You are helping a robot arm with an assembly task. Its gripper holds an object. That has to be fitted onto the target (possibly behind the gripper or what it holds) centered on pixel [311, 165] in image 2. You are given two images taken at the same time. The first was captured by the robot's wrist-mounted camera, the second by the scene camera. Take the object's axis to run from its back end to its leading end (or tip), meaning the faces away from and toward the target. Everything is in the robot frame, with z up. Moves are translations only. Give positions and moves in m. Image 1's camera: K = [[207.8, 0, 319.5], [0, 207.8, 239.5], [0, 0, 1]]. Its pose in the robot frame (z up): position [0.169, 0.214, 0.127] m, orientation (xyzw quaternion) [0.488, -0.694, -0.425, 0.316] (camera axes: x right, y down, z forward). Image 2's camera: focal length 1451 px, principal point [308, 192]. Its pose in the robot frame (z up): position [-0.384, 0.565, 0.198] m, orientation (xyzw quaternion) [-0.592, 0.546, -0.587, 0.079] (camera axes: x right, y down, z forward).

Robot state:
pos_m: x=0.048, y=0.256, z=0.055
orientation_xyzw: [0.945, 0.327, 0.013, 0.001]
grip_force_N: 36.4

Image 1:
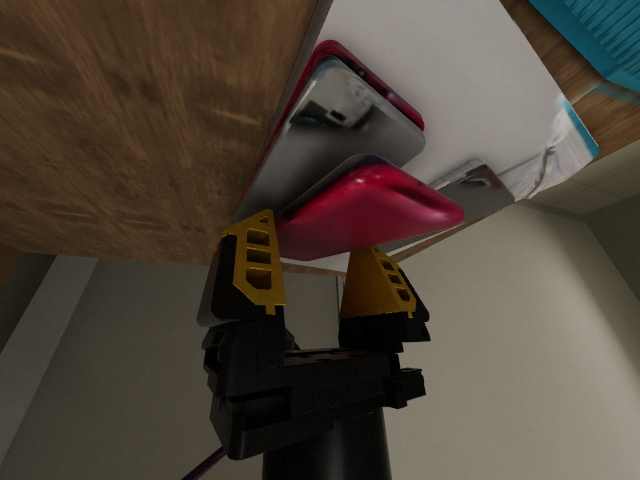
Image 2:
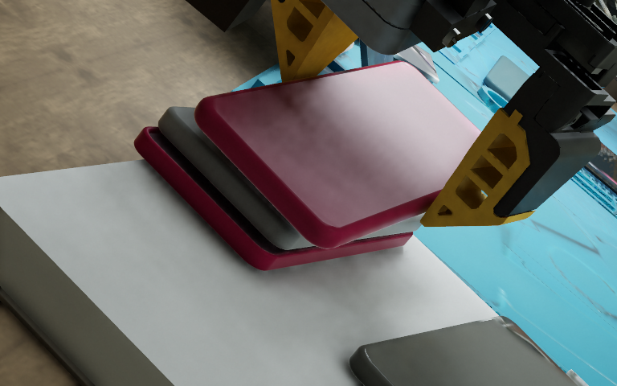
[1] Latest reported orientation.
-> [0.945, 0.327, 0.013, 0.001]
